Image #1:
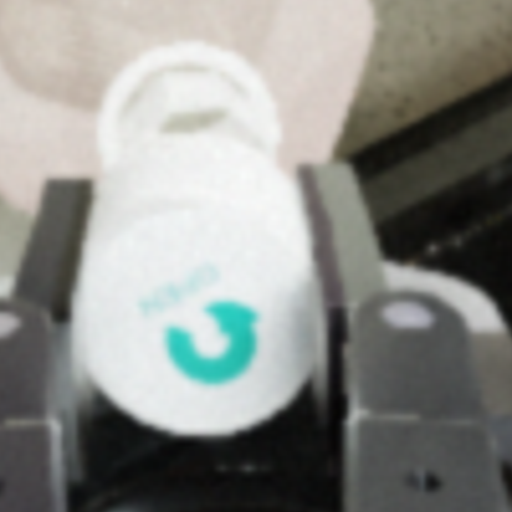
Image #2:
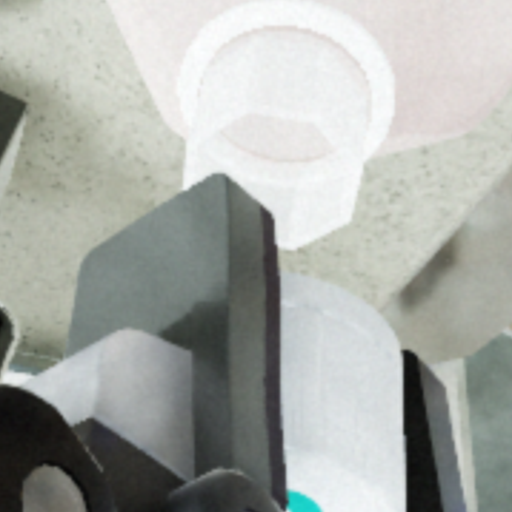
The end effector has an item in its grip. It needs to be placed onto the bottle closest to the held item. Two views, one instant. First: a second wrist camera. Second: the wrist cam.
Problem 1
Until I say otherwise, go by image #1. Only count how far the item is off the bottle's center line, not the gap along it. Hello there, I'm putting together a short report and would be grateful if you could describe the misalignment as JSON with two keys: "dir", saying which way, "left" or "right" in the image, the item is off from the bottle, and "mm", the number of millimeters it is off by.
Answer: {"dir": "left", "mm": 4}

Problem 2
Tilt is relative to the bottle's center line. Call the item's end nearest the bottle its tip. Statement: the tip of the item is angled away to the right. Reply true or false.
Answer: true

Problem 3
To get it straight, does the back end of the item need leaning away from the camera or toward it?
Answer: Away from the camera

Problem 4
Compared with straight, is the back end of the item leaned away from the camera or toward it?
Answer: Toward the camera

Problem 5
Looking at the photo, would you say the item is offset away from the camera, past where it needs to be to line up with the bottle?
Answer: No

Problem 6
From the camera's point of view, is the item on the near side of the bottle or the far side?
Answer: The near side.
